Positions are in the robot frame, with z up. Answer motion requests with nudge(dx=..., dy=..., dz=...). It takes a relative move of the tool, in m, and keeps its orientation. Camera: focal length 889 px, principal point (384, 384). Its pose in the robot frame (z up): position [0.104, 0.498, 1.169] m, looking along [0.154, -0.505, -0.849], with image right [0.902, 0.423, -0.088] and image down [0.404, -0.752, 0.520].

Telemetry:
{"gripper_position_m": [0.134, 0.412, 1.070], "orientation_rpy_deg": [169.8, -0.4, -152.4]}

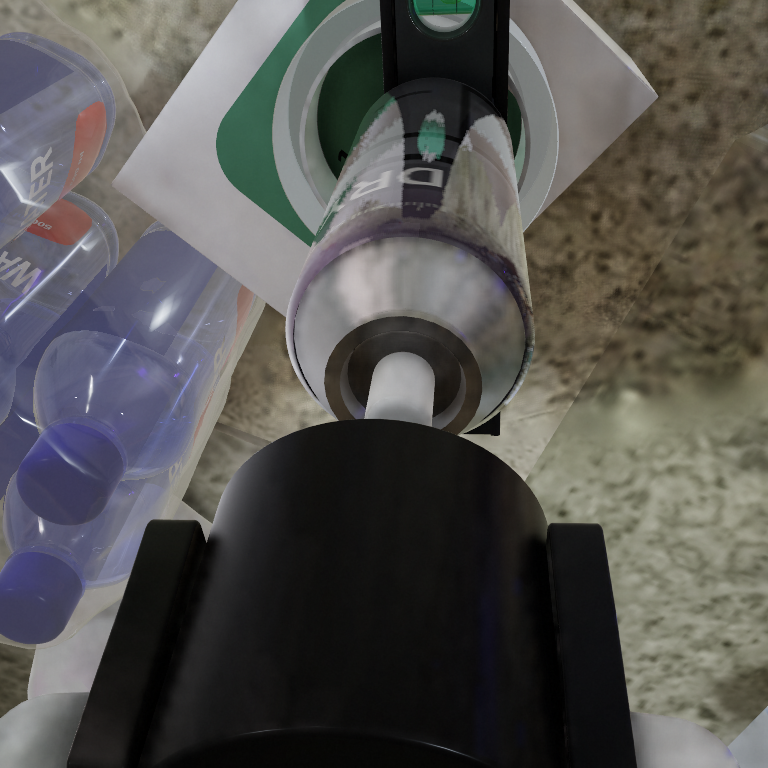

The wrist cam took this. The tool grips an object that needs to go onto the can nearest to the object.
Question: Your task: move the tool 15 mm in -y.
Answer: nudge(dx=0.000, dy=-0.015, dz=0.000)
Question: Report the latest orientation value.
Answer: [169.8, -0.4, -152.4]
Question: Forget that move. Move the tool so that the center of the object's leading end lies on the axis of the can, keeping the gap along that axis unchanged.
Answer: nudge(dx=-0.002, dy=0.005, dz=0.000)
